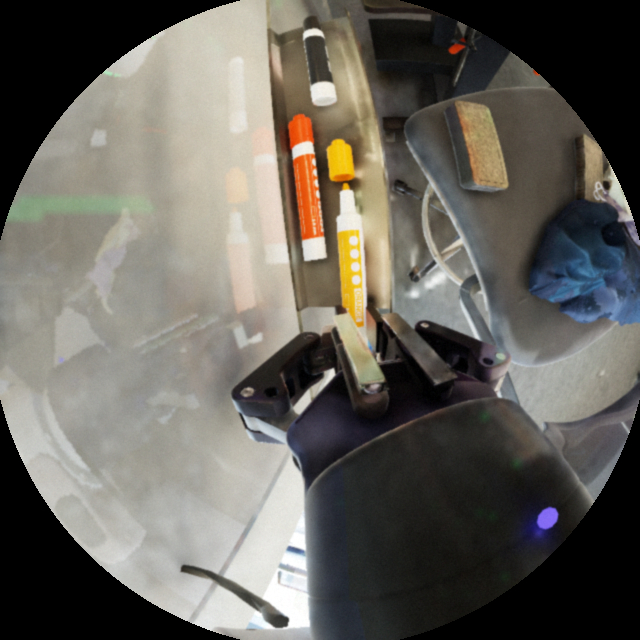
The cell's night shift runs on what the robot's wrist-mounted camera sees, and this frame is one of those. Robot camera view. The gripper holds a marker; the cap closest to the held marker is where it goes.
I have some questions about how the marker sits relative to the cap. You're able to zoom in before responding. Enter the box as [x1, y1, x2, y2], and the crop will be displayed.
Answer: [290, 130, 390, 230]
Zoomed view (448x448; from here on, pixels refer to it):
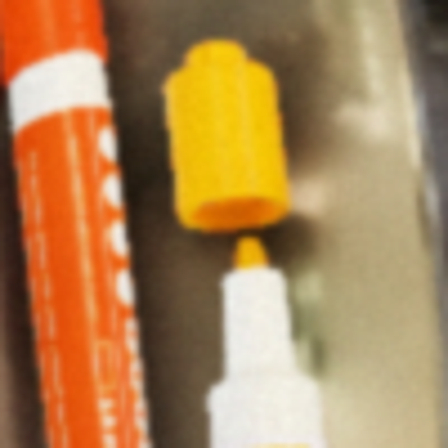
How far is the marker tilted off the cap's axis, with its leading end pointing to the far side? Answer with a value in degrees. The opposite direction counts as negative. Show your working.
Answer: If it were straight, the marker would be seen about 73° from end-on
It's seen about 69° from end-on
Its back end leans 73 - 69 = 4° to the near side, so its leading end points to the far side
=> +4
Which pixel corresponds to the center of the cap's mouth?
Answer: [234, 213]
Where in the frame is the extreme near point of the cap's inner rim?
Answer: [233, 200]
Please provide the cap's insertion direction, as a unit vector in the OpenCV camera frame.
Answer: [-0.10, -0.95, -0.29]
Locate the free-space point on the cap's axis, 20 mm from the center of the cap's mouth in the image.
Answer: [248, 329]
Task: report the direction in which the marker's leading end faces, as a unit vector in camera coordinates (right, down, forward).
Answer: [-0.09, -0.97, -0.21]
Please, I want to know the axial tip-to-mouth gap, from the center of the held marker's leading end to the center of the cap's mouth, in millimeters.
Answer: 5.8
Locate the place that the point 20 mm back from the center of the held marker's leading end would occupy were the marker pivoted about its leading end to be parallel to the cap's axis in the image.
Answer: [262, 359]
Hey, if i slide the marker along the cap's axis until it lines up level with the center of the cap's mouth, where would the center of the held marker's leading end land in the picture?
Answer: [245, 207]
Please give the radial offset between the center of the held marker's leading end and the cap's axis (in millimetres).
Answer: 3.6
